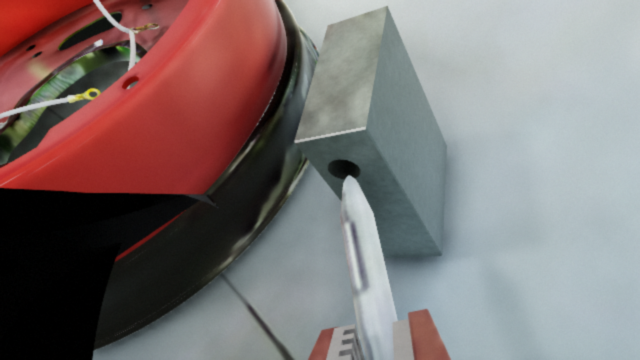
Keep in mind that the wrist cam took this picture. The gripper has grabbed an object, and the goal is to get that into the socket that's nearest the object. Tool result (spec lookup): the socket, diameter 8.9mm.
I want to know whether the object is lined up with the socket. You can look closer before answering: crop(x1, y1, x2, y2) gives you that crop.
crop(260, 90, 430, 260)
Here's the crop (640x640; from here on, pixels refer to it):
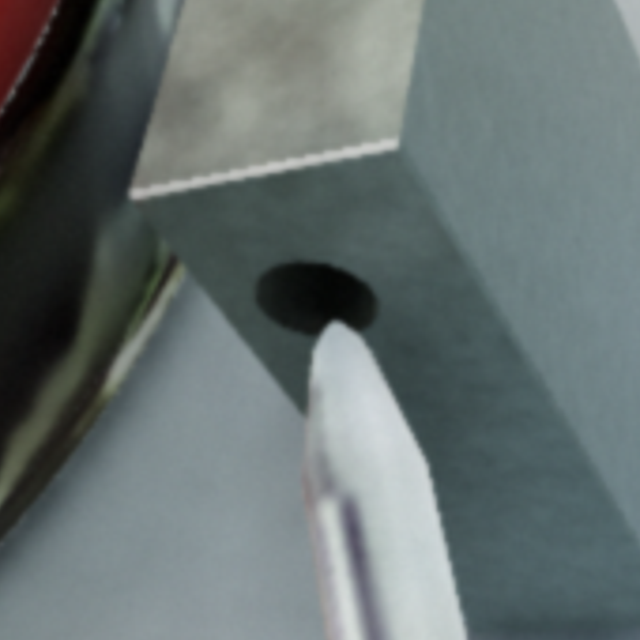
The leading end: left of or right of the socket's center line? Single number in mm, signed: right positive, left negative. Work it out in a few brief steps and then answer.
Leading end at (334,326), socket at (316,300)
Gap along the axis ≈ 2.0 mm
Pushed straight in, it lands at (339,302)
Its miss has a component of 23.1 px right
Scale that way ≈ 14.17 px/mm
Offset = 23.1 / 14.17 = 1.6 mm
=> 1.6
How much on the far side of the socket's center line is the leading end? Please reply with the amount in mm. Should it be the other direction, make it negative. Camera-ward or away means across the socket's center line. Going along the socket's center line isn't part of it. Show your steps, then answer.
Leading end at (334,326), socket at (316,300)
Gap along the axis ≈ 2.0 mm
Pushed straight in, it lands at (339,302)
Its miss has a component of 2.5 px towards the camera
Scale that way ≈ 8.2 px/mm
Offset = 2.5 / 8.2 = 0.3 mm
=> -0.3
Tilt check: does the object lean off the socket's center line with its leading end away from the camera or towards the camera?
away
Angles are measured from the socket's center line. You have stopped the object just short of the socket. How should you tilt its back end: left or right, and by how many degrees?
Left, 16°
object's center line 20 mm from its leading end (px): (380,561)
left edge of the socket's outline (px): (253,288)
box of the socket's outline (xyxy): [253, 262, 378, 337]
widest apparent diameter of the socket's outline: 128 px
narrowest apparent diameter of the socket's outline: 73 px
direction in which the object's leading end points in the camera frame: [-0.10, -0.73, 0.67]
